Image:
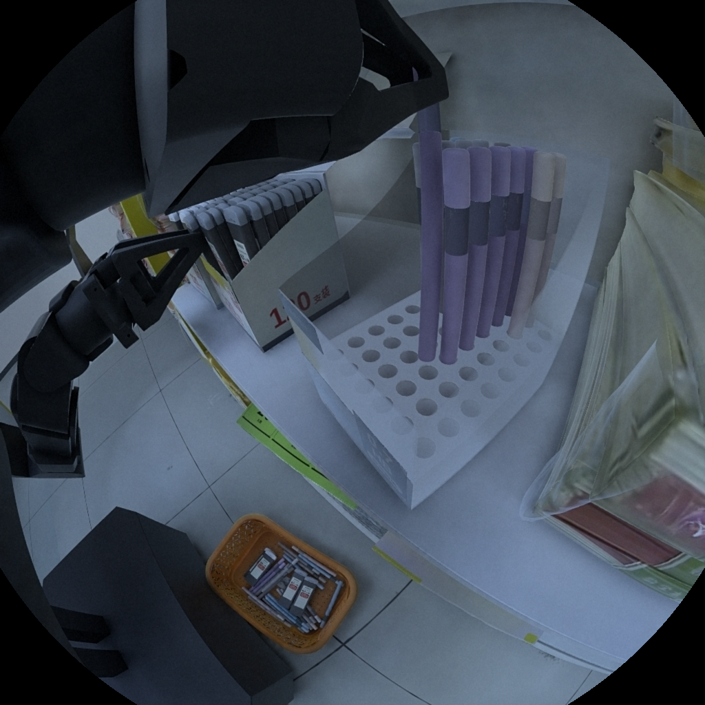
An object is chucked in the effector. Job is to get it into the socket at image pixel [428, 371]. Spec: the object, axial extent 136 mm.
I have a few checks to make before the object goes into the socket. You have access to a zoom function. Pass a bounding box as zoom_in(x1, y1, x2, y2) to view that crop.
zoom_in(390, 310, 500, 420)
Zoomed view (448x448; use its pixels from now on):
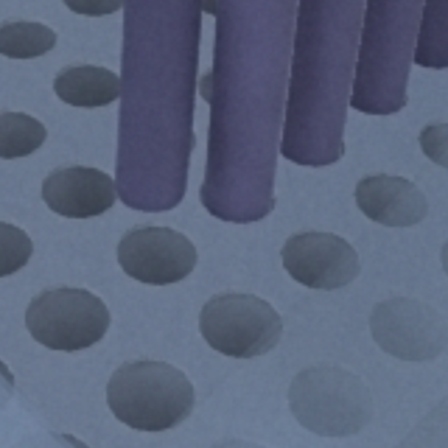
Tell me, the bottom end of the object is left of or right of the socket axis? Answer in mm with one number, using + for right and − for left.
-1.2
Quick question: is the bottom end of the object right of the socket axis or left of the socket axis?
left
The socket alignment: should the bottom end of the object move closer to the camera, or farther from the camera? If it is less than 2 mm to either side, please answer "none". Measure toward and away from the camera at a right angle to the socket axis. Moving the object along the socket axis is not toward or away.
closer
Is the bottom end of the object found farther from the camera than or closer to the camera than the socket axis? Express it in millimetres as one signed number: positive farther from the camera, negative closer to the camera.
5.6
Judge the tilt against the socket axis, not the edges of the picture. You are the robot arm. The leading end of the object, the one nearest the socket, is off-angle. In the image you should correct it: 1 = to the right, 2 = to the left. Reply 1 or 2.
1
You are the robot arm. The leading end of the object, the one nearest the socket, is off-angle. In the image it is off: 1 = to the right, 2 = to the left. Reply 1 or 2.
2
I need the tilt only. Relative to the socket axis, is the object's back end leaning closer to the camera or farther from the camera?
farther
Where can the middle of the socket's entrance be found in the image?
[157, 252]
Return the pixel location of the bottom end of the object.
[149, 197]
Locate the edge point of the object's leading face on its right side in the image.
[185, 199]
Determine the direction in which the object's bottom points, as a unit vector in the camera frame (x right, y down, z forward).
[0.06, 0.85, 0.52]
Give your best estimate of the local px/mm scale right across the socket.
8.6
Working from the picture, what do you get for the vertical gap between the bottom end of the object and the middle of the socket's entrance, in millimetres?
3.3
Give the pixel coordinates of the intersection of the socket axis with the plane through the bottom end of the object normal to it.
[158, 233]
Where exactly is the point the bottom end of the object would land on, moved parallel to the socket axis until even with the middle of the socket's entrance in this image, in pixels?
[148, 216]
